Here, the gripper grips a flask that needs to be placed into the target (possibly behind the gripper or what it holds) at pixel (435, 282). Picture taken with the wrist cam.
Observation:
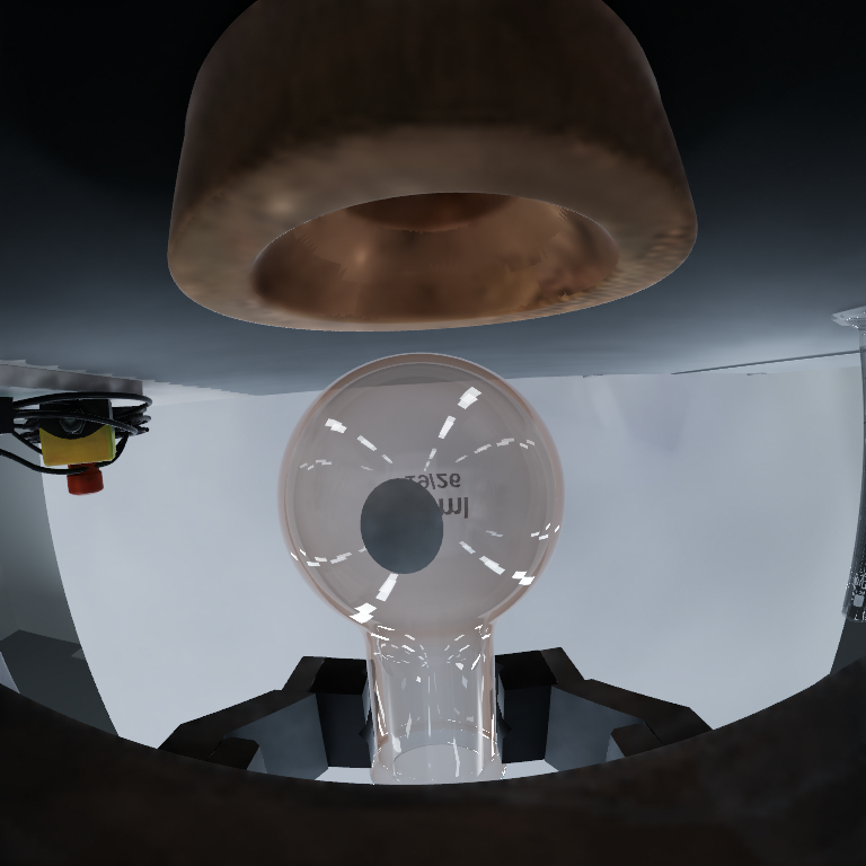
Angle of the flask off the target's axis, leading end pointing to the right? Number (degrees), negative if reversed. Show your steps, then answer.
Leading end at (414, 359)
50 mm back along its center line: (428, 630)
If it were straight, that would be at (431, 612)
The difference has a component of 2.8 px to the left
At about 5.22 px/mm, that's 2.8 / 5.22 = 0.5 mm
Its rear end leans asin(0.5 / 50) = 1° that way, so its leading end points to the right
So: 1

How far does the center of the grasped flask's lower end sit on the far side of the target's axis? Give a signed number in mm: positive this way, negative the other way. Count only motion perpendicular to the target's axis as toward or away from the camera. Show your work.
Leading end at (414, 359), target at (435, 282)
Gap along the axis ≈ 10.2 mm
Pushed straight in, it lands at (410, 306)
Its miss has a component of 21.7 px further from the camera
Scale that way ≈ 1.54 px/mm
Offset = 21.7 / 1.54 = 14.1 mm
So: 14.1

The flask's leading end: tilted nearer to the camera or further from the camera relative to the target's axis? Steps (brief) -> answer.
Leading end at (414, 359)
50 mm back along its center line: (428, 630)
If it were straight, that would be at (431, 612)
The difference has a component of 20.9 px nearer to the camera
At about 2.36 px/mm, that's 20.9 / 2.36 = 8.9 mm
Its rear end leans asin(8.9 / 50) = 10° that way, so its leading end points further from the camera
So: Further
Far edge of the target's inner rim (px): (433, 320)
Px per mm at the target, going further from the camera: 1.9
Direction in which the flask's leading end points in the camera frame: [-0.06, -0.99, 0.13]
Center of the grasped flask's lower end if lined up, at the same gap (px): (439, 346)
